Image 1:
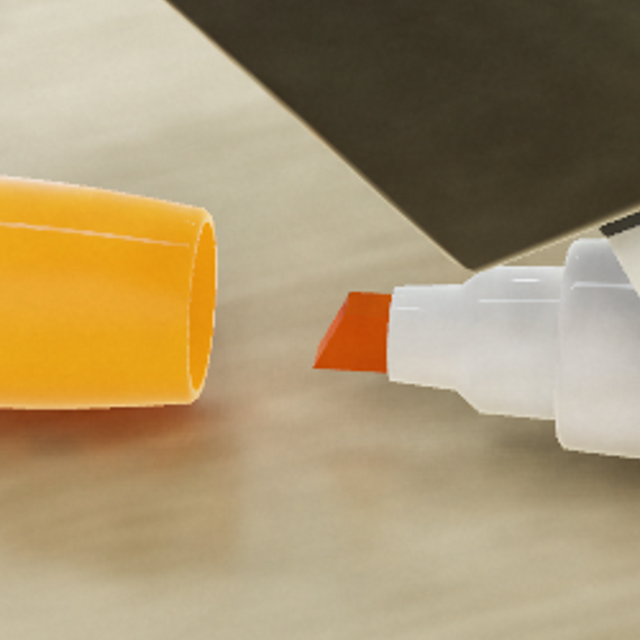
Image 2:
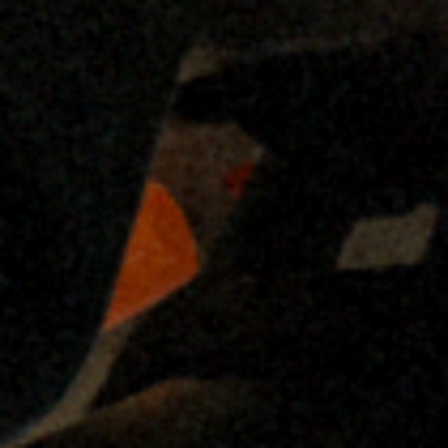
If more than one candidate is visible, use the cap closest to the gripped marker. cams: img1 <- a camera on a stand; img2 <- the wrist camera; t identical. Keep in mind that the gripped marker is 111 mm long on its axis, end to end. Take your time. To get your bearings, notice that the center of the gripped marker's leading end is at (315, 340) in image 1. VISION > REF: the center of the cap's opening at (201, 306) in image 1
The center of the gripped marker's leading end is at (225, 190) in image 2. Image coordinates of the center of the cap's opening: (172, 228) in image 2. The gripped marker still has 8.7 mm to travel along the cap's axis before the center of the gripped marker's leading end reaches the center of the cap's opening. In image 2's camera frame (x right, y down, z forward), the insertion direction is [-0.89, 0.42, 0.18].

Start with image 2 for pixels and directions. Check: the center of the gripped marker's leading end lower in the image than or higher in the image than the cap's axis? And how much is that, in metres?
higher, 0.002 m
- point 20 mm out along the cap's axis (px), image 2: (300, 167)
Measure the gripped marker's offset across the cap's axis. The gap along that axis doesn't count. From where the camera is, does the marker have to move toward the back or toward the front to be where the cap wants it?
front
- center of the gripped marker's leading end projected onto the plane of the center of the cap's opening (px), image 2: (171, 215)
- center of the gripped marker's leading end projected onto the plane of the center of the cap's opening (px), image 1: (203, 332)
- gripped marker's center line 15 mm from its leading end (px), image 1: (511, 351)
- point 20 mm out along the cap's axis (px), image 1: (462, 324)
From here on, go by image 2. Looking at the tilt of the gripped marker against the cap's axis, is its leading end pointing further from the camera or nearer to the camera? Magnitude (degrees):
further, 1°
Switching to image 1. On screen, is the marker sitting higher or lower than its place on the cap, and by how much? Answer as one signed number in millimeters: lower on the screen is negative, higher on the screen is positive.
-2 mm
